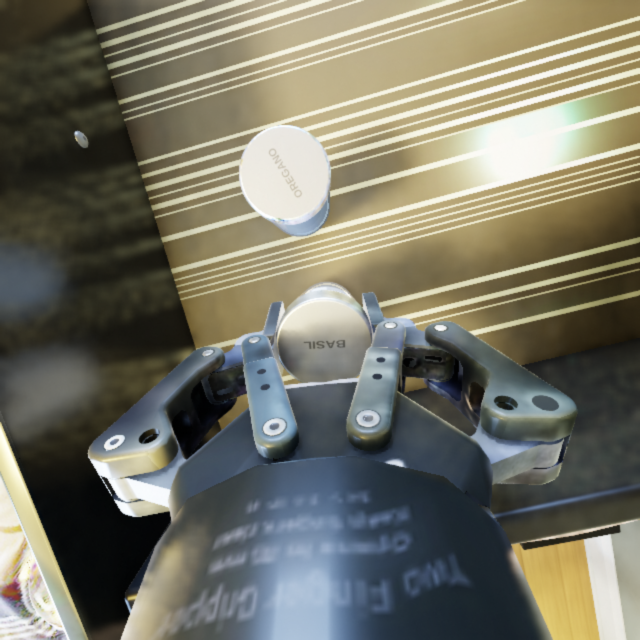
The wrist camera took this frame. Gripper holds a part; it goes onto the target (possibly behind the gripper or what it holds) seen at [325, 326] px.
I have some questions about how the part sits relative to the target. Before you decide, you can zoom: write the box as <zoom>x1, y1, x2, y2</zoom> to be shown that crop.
<zoom>220, 240, 370, 390</zoom>
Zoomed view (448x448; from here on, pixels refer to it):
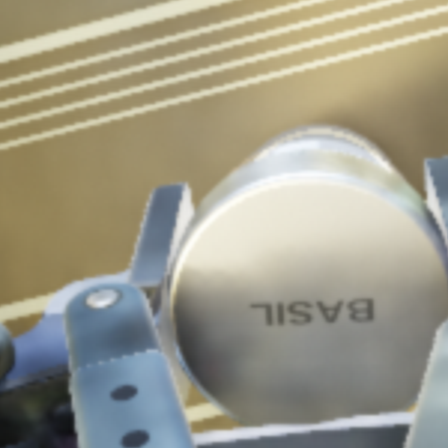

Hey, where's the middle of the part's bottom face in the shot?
(313, 280)

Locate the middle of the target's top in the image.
(314, 258)

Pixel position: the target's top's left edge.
(199, 257)

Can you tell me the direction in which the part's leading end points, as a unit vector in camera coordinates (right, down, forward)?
[0.03, -0.35, 0.94]

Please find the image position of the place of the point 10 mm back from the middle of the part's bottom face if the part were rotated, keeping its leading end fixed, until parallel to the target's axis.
(312, 292)

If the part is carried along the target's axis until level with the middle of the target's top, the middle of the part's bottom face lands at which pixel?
(315, 258)

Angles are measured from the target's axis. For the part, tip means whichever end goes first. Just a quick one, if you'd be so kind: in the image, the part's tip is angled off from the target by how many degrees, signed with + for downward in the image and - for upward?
-12°

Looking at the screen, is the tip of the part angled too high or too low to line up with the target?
Too high

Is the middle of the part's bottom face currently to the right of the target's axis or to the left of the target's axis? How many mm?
right, 0.1 mm

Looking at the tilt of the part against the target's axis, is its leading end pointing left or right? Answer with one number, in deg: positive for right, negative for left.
0
